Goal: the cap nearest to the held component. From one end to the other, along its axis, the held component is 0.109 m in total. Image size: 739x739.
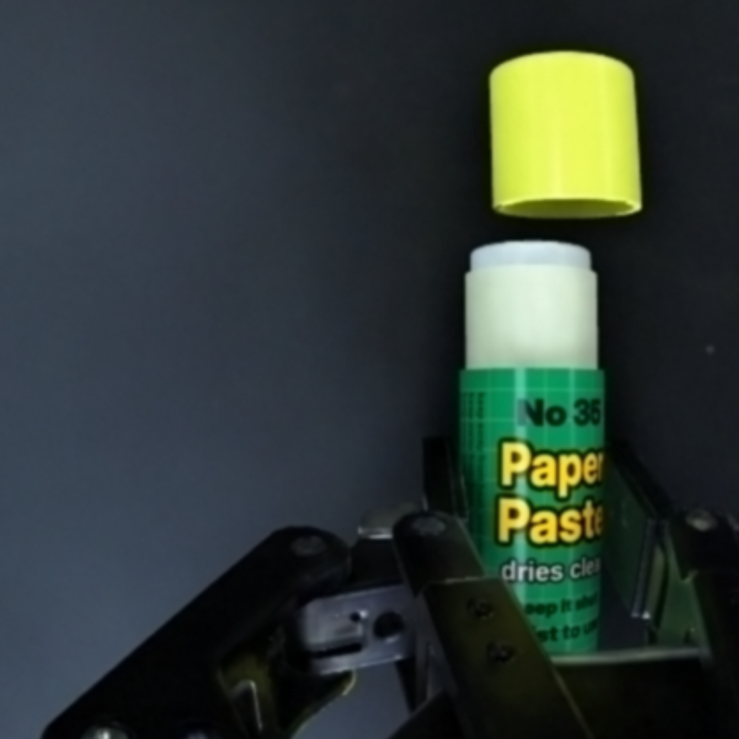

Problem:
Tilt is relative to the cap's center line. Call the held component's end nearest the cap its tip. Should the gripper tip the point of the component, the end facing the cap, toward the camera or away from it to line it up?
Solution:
Toward the camera
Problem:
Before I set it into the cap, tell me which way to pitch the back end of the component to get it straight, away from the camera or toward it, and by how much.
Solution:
Away from the camera by 5°
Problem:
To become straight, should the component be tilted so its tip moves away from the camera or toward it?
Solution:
It should be tilted so its tip moves toward the camera.
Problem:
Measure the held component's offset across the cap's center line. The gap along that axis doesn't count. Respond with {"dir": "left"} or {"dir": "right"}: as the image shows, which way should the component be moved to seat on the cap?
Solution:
{"dir": "right"}
